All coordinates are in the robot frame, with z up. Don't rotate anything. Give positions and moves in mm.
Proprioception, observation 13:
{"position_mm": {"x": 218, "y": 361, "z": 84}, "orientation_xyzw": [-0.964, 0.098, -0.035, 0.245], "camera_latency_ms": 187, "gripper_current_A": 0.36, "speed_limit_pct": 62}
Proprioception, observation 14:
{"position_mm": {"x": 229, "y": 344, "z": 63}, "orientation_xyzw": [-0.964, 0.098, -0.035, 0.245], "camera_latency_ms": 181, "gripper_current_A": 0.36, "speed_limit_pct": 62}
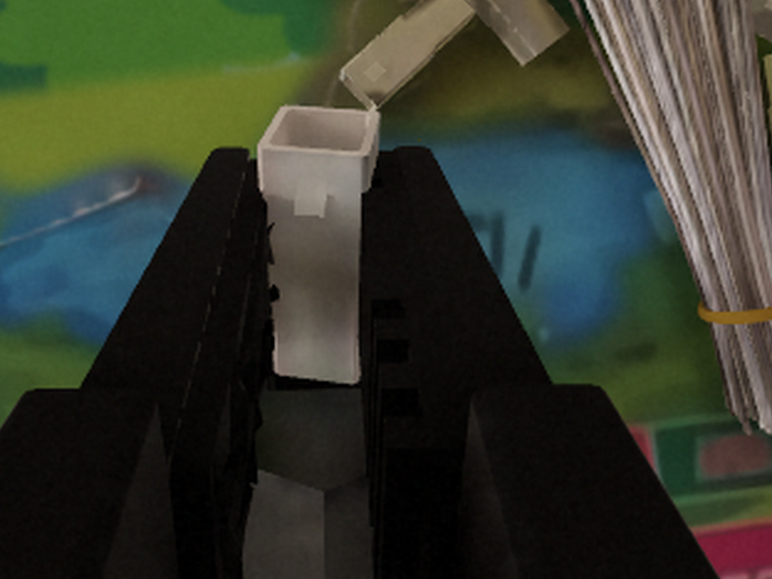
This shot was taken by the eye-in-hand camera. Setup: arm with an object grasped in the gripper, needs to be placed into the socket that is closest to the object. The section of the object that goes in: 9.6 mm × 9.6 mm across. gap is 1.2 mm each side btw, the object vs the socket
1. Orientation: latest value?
[-0.964, 0.098, -0.035, 0.245]
